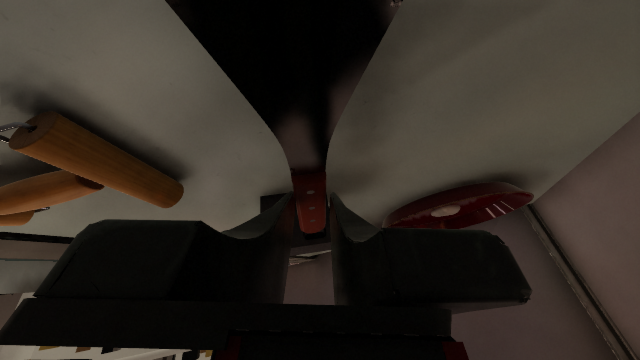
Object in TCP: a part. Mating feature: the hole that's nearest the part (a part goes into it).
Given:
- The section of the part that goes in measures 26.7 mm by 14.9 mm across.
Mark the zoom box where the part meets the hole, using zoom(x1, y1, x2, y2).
zoom(260, 170, 360, 270)
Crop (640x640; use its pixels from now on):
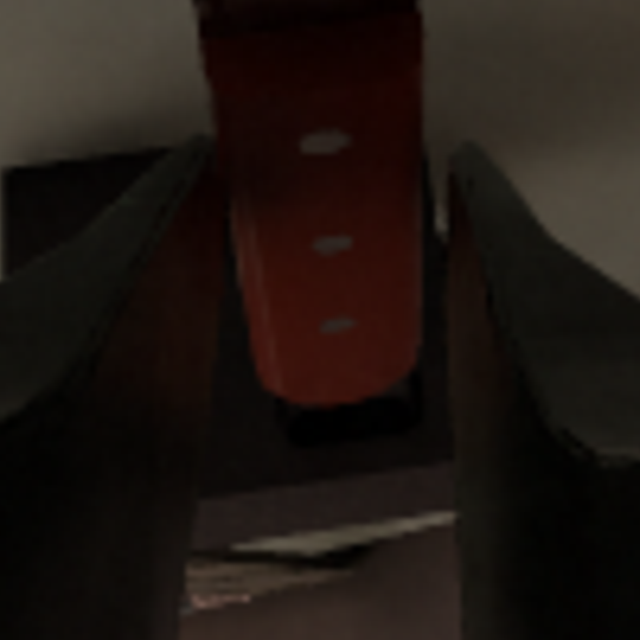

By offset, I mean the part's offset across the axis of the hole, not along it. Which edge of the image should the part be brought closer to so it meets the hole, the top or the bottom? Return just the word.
top

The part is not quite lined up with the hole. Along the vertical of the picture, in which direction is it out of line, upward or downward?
Downward

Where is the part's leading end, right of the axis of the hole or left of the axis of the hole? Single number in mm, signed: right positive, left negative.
-1.3

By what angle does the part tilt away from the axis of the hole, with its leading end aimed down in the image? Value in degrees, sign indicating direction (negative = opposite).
1
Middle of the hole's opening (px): (349, 397)
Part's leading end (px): (336, 361)
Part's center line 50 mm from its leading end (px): (328, 256)
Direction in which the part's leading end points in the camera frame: [-0.01, 0.49, 0.87]

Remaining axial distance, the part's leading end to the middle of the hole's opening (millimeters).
Unclear when looking along the axis: probably 32 to 59 mm. A side view would settle it.
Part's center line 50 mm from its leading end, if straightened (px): (325, 260)
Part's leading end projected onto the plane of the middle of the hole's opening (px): (342, 413)
